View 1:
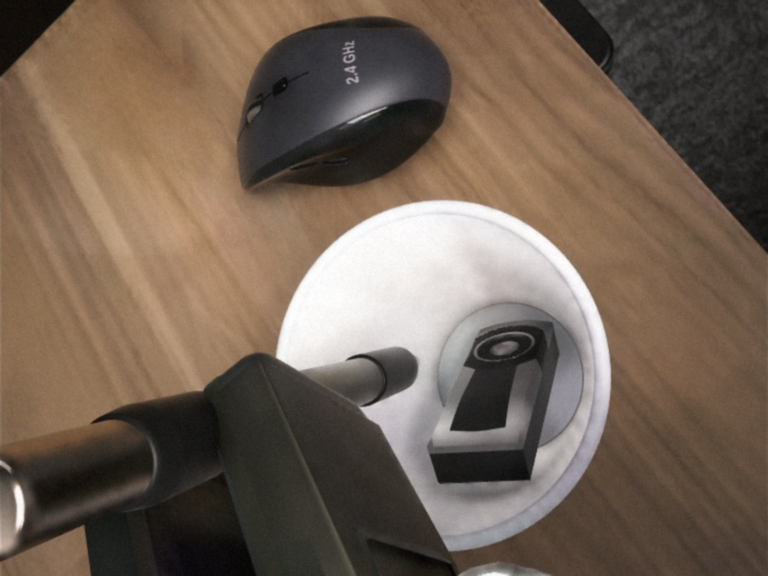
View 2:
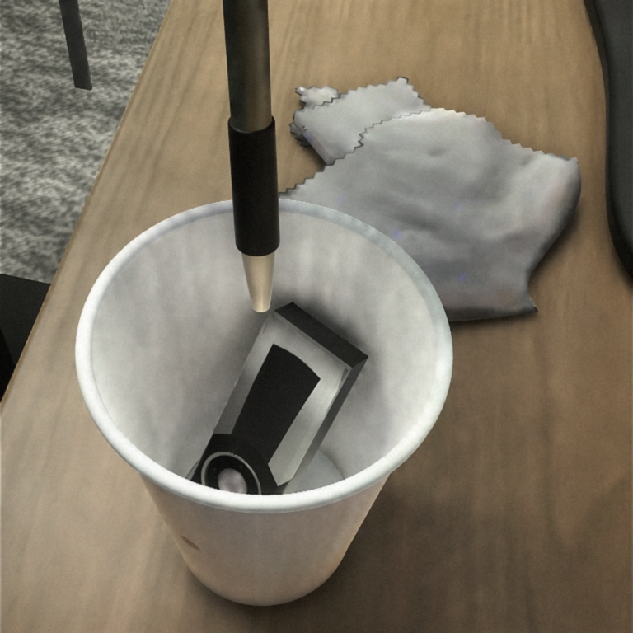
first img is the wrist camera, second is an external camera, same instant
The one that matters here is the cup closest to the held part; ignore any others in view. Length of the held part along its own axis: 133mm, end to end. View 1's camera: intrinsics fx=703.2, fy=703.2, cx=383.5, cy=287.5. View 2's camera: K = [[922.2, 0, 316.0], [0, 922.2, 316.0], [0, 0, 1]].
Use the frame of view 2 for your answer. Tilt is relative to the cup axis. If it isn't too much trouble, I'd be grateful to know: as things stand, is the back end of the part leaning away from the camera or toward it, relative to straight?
Away
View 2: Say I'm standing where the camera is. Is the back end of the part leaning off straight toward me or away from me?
Away
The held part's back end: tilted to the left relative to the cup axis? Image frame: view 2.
Yes
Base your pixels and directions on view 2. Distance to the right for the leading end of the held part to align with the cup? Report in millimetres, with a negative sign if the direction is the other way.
1
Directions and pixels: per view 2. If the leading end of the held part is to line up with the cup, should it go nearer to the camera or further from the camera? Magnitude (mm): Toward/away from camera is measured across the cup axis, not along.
Further, 1 mm
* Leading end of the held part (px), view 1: (412, 363)
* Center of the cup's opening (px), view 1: (426, 369)
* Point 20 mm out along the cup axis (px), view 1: (398, 367)
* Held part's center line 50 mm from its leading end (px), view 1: (358, 381)
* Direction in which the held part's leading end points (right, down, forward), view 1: [0.22, 0.04, 0.97]
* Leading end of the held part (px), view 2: (261, 306)
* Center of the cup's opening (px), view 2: (265, 333)
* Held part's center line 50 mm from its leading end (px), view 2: (251, 113)
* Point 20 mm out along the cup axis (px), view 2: (266, 281)
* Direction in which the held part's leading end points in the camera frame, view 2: [0.00, 0.72, 0.69]
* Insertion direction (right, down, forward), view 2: [-0.05, 0.58, 0.81]
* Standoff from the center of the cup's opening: 12 mm
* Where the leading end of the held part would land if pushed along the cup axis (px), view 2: (260, 335)
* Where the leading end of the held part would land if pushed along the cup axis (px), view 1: (427, 364)
